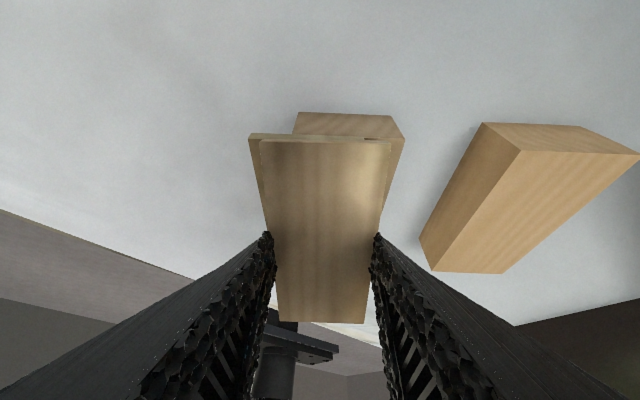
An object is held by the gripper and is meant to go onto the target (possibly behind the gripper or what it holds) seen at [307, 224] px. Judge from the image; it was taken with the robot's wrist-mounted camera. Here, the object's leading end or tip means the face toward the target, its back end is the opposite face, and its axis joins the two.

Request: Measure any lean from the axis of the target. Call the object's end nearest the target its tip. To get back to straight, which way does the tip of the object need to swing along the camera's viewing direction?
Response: Toward the camera
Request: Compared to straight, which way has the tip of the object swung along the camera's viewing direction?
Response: Away from the camera
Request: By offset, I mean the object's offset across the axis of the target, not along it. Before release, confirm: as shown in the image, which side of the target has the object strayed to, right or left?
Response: Right
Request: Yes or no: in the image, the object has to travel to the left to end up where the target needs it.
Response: Yes
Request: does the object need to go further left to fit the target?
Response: yes
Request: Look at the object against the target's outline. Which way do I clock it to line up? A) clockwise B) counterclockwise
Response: A
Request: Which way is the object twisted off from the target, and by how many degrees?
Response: Counterclockwise, 2°
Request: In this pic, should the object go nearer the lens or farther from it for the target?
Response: Farther
